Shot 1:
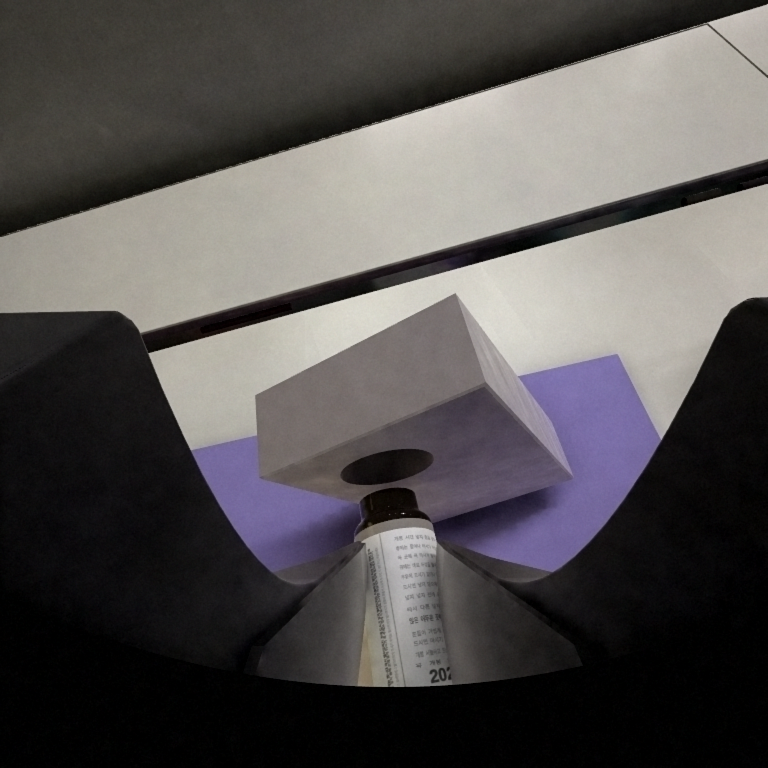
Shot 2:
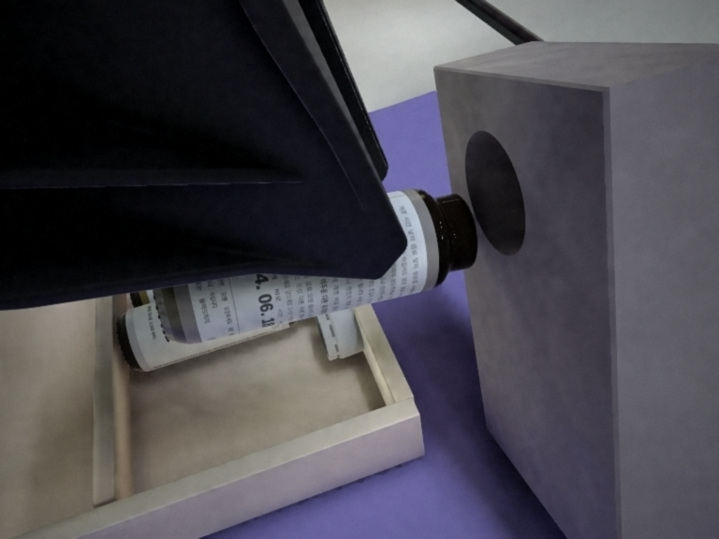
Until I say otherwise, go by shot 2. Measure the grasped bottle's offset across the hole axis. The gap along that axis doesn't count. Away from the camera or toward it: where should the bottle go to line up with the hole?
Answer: Toward it
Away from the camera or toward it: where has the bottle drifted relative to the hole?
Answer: Away from it
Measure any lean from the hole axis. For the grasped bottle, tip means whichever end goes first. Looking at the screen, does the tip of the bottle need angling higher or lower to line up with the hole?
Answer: Higher
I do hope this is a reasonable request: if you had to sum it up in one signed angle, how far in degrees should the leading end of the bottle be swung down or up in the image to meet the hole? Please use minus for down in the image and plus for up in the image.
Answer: +5°
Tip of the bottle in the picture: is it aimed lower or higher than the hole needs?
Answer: lower
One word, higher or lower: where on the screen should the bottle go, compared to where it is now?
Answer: higher
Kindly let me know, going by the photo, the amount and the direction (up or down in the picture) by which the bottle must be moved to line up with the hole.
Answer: Up, 6.0 mm
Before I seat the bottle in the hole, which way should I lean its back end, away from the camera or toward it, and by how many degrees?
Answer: Away from the camera, by 6 degrees.
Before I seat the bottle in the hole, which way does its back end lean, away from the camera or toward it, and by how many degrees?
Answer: Toward the camera, by 6 degrees.
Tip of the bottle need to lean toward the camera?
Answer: Yes
